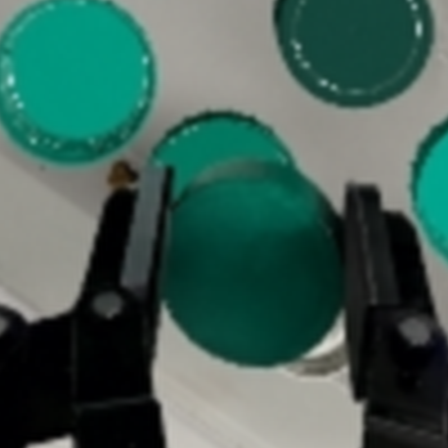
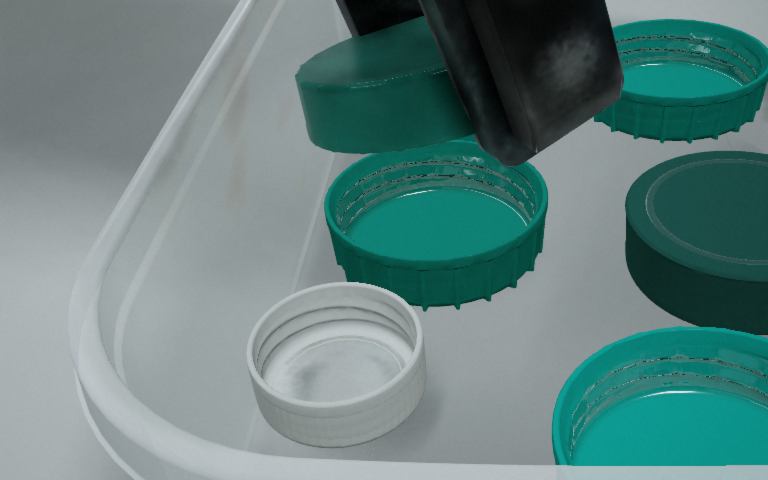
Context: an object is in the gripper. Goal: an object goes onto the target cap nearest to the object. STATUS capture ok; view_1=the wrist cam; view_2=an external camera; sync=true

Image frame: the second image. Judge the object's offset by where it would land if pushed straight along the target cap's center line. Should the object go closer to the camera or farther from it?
Farther

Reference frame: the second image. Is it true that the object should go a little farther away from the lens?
Yes

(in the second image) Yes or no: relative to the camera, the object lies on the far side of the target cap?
No

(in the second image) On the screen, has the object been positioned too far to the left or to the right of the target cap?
It has been positioned too far to the right.

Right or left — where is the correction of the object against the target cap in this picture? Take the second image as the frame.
Left

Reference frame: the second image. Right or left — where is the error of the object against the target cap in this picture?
Right

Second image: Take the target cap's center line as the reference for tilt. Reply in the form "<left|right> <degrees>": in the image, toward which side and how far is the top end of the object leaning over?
left 8

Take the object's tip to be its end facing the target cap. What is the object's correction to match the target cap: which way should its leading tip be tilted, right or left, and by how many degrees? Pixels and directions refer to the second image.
Left, 8 degrees

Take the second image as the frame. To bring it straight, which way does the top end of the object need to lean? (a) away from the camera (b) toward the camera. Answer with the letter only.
b
